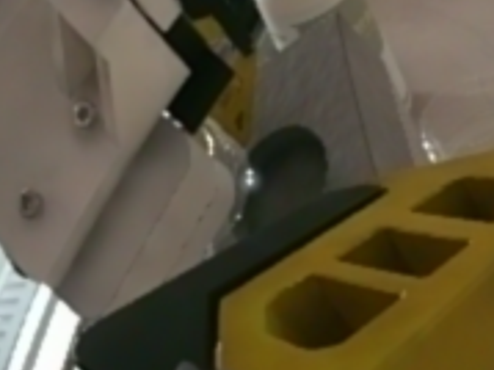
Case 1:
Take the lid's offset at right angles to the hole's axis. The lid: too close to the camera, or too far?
Too far
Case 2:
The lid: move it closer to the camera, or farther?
Closer
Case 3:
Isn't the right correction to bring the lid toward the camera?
Yes
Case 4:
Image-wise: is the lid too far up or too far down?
Too far down
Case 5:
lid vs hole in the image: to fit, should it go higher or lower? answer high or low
high
